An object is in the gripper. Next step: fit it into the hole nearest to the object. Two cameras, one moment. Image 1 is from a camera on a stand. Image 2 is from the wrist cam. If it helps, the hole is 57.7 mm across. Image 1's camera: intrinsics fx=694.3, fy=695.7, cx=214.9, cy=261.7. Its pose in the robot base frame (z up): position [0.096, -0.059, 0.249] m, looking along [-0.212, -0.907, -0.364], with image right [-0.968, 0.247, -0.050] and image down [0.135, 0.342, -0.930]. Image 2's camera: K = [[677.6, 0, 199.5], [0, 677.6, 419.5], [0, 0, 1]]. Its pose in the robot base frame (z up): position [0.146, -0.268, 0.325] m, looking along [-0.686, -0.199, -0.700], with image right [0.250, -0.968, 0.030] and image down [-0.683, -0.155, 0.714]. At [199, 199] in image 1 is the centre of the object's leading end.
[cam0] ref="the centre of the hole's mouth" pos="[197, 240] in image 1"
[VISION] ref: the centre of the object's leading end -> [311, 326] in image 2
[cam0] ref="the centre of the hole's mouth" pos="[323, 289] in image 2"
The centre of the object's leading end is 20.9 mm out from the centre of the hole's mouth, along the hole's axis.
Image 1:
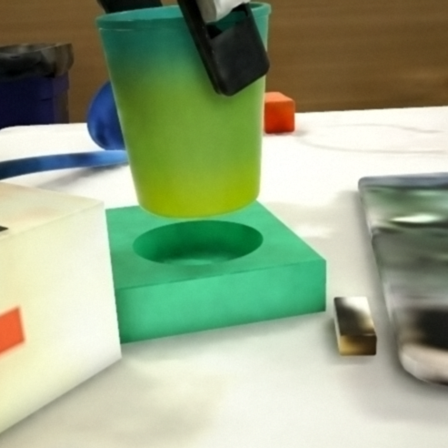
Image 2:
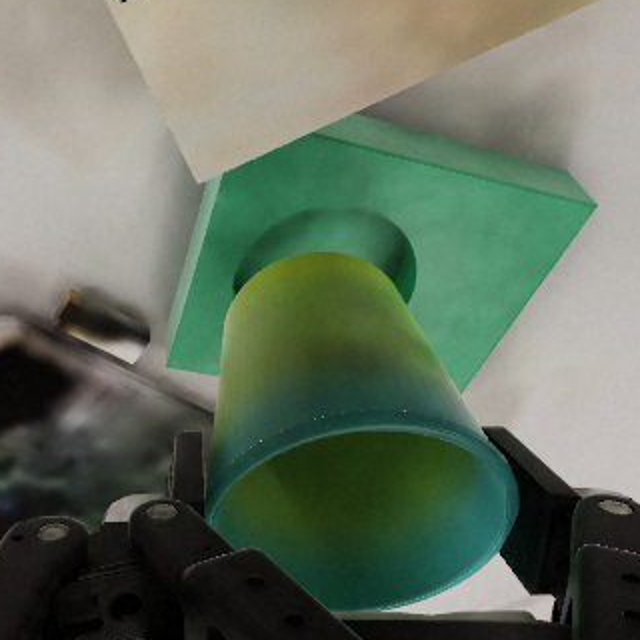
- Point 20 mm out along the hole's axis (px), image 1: [195, 197]
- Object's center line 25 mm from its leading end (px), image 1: [194, 140]
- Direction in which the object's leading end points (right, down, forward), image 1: [0.07, 0.91, 0.40]
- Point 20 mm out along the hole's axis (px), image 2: [334, 328]
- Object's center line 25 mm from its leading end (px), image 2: [323, 381]
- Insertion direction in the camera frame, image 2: [-0.03, -0.71, 0.70]
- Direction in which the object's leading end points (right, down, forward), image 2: [0.00, -0.69, 0.73]
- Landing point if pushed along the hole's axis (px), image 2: [302, 285]
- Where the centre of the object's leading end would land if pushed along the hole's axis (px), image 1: [201, 246]
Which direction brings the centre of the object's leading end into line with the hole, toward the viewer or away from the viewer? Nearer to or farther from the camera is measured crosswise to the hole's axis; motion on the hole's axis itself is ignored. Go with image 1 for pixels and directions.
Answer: Away
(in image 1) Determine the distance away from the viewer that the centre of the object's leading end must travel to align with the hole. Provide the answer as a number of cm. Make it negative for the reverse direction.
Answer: 0.70
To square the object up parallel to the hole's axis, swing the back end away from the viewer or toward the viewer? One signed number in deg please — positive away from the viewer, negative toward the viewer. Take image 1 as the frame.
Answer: 2.3
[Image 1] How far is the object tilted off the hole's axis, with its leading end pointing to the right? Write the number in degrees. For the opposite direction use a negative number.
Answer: 1.4
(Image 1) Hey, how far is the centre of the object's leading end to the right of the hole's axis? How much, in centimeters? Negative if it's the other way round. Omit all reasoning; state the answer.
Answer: 0.16
